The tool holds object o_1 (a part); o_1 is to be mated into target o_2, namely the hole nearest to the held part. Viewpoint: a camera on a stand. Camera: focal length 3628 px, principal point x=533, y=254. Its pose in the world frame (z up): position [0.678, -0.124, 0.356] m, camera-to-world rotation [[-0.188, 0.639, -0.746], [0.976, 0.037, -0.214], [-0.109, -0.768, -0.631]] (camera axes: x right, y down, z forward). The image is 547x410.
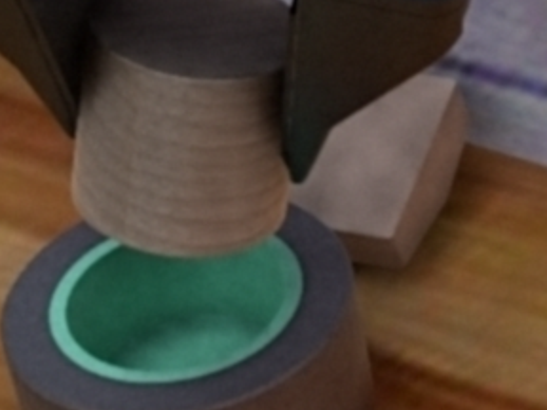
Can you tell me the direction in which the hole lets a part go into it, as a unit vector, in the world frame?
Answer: [0.00, 0.00, -1.00]

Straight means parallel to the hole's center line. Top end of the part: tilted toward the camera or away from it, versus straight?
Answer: Away

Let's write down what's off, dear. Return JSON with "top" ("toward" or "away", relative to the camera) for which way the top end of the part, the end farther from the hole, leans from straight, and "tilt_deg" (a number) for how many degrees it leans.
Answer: {"top": "away", "tilt_deg": 4}

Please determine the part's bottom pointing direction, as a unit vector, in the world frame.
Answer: [0.17, -0.23, -0.96]

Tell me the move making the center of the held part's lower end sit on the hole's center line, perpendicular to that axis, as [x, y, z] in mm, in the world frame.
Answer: [0.7, -3.4, 0.0]

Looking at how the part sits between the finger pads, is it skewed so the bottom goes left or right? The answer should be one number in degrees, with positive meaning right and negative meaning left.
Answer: 0

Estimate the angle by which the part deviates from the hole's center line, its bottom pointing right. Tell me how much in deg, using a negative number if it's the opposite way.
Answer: -16

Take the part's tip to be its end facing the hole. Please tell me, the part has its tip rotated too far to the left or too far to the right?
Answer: Too far to the left.

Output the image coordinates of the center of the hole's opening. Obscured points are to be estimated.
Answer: x=175, y=297

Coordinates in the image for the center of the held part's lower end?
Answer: x=178, y=200

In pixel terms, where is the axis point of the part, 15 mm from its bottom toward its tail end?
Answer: x=188, y=110

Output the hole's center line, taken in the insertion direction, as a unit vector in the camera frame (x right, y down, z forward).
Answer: [0.11, 0.77, 0.63]

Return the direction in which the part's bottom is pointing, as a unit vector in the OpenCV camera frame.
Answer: [-0.15, 0.84, 0.53]

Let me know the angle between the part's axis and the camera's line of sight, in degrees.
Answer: 58

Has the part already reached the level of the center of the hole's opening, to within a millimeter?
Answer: no

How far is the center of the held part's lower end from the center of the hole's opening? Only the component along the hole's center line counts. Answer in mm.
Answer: 18 mm

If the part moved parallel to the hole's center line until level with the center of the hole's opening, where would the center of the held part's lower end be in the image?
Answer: x=199, y=295

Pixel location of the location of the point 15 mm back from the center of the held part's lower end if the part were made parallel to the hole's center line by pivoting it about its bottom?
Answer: x=160, y=117
